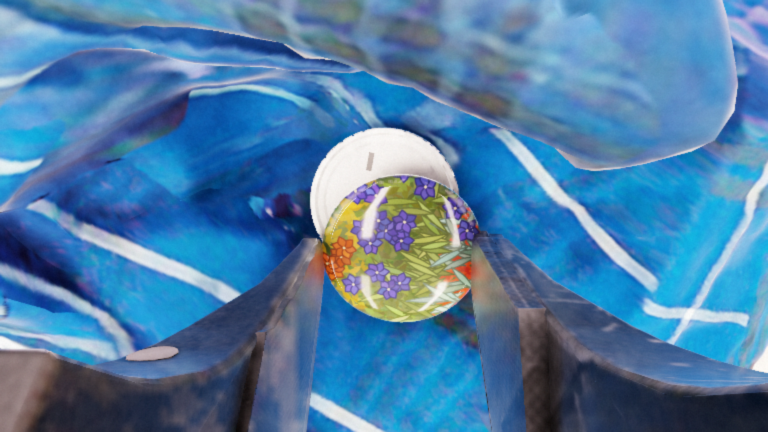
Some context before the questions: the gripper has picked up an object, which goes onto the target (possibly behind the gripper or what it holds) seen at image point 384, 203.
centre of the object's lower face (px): (402, 249)
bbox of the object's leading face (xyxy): [323, 173, 481, 318]
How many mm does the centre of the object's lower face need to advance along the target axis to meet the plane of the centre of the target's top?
Unclear from nearly end-on: about 0 to 15 mm. A side view would settle it.
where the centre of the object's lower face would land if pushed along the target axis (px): (402, 245)
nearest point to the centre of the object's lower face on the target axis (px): (383, 206)
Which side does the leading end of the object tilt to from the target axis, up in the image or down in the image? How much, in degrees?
up, 9°
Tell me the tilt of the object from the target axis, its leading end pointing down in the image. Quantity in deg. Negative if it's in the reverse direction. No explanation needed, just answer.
-9
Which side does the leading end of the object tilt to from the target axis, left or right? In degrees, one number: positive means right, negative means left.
-1
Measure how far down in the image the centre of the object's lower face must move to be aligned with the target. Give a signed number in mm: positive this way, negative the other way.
-11.9
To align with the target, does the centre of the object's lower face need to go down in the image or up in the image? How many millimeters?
up, 11.9 mm
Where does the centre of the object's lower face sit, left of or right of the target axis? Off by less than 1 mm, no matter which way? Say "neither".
right
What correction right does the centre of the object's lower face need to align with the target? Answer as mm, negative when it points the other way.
-5.1
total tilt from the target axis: 9°
